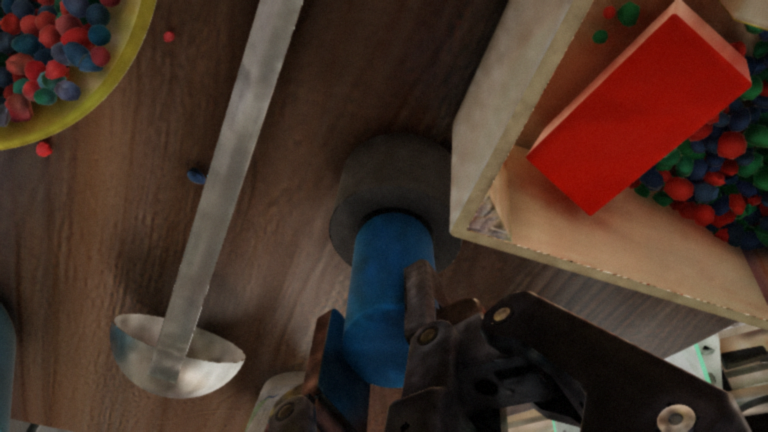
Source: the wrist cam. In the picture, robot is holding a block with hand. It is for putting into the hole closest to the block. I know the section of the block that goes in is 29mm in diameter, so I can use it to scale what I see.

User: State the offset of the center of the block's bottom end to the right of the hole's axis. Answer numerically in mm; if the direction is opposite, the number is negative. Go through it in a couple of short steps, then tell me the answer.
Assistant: Leading end at (393, 246), hole at (394, 237)
Gap along the axis ≈ 4.7 mm
Pushed straight in, it lands at (394, 238)
Its miss has a component of 0.1 px to the right
Scale that way ≈ 2.66 px/mm
Offset = 0.1 / 2.66 = 0.0 mm
=> 0.0
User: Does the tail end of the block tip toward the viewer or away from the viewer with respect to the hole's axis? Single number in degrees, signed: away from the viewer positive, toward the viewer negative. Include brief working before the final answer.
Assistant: If it were straight, the block would be seen about 44° from end-on
It's seen about 29° from end-on
Its tail end leans 44 - 29 = 15° toward the viewer, so its leading end points away from the viewer
=> -15
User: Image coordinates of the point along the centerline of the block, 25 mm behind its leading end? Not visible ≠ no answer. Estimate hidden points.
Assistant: (393, 283)
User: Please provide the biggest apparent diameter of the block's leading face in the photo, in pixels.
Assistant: 78
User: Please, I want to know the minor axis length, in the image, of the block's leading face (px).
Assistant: 68
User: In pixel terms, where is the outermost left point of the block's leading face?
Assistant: (354, 242)
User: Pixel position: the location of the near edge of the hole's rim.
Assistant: (398, 207)
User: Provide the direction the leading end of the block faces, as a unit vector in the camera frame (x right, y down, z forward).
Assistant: [0.02, -0.45, 0.89]
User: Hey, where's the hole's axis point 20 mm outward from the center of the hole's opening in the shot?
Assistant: (389, 276)
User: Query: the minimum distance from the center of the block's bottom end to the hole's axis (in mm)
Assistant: 0.3
